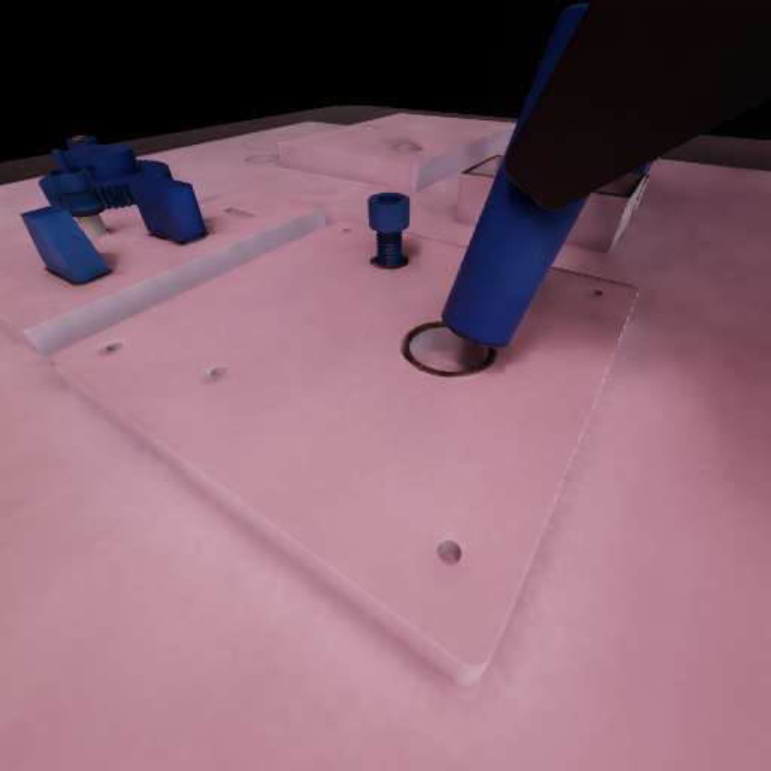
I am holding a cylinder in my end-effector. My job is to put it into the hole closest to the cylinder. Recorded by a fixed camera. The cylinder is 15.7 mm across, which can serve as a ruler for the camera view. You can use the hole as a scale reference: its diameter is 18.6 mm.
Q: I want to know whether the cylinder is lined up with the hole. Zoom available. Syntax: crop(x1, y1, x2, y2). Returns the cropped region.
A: crop(350, 80, 690, 420)
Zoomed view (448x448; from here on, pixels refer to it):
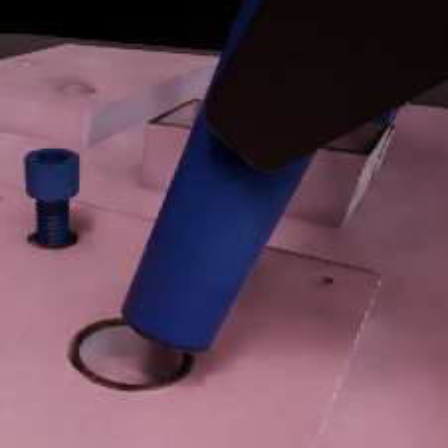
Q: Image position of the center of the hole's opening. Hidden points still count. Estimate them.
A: [130, 351]
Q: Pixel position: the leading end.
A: [165, 327]
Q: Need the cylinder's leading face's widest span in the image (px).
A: 99 px
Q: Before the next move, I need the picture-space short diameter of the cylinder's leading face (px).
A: 38 px
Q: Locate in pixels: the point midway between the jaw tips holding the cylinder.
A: [235, 145]
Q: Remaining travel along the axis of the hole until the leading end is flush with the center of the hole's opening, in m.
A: 0.0086 m
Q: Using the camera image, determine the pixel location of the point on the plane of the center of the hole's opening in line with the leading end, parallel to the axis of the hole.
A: [158, 369]
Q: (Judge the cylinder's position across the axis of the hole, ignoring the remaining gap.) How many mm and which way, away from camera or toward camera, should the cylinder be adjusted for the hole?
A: 4.4 mm away from the camera.
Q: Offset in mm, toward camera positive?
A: 4.4 mm
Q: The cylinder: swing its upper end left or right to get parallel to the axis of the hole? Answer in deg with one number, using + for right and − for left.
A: -14.8
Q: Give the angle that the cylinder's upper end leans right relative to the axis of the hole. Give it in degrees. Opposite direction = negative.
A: 14.8
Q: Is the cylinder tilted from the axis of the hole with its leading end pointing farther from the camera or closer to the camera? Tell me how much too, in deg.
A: Closer, 9.2°
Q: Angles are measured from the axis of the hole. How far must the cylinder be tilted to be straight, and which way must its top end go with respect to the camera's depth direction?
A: 9.2 degrees, top end toward the camera
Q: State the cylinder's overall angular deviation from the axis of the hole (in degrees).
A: 17.3°
